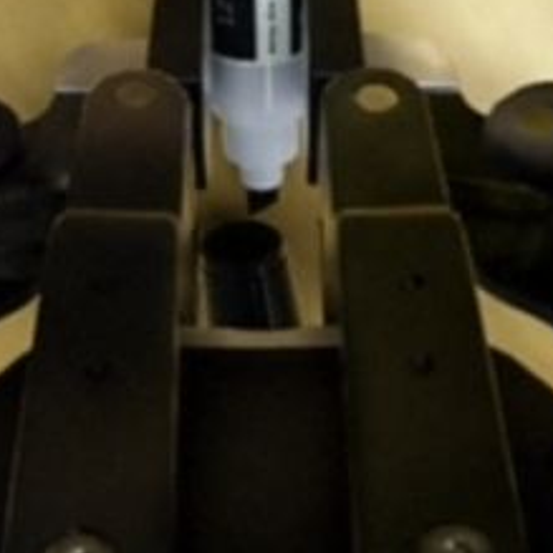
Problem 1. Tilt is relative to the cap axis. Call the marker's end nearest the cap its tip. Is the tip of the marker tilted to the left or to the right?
The tip is tilted to the left.
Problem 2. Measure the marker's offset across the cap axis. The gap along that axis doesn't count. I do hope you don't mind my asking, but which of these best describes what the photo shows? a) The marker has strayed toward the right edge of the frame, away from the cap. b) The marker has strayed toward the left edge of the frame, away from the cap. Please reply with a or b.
a
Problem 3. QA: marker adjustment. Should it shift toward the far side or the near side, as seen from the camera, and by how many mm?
Far side, 5.6 mm
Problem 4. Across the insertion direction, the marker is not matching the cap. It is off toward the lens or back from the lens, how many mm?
Toward the lens, 5.6 mm.
